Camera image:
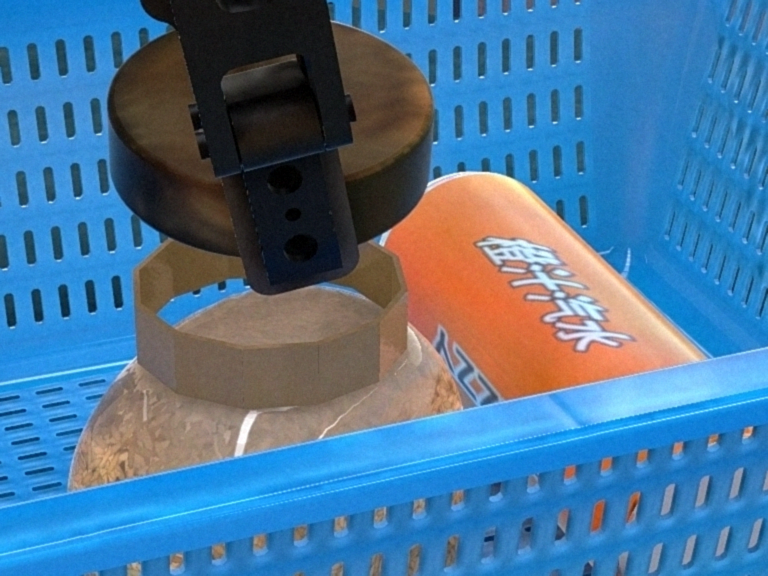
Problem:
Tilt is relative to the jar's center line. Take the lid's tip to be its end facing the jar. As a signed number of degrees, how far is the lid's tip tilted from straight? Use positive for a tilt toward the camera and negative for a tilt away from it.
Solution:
-9°

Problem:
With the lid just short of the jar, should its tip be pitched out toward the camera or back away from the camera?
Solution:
Out toward the camera

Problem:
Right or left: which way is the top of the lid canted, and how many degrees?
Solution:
Right, 2 degrees

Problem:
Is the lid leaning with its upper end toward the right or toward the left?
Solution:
Its upper end is leaning toward the right.

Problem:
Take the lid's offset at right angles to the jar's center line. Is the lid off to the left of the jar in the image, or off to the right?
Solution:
It's off to the right.

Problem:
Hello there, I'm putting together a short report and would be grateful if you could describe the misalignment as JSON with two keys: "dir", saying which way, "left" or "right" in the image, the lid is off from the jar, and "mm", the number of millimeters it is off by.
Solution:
{"dir": "right", "mm": 0.8}
